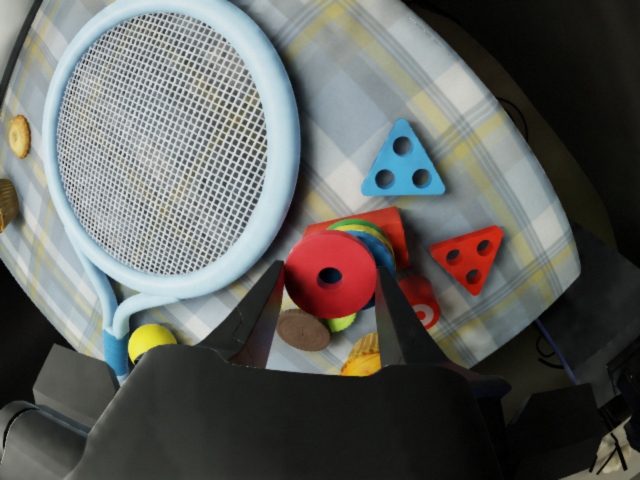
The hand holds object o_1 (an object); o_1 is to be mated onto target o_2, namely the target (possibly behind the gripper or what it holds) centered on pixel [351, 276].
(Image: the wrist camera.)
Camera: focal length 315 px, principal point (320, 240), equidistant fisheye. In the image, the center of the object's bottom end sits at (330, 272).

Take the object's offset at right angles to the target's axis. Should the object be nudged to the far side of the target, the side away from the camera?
Yes
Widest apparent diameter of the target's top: 88 px
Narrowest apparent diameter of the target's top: 76 px
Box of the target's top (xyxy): [307, 235, 395, 312]
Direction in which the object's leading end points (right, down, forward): [0.07, -0.33, 0.94]
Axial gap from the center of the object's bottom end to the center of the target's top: 4.0 mm
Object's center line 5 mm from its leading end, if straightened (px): (329, 277)
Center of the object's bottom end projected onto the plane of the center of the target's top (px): (331, 268)
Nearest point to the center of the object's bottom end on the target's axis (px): (351, 280)
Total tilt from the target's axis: 5°
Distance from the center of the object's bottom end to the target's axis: 10.8 mm
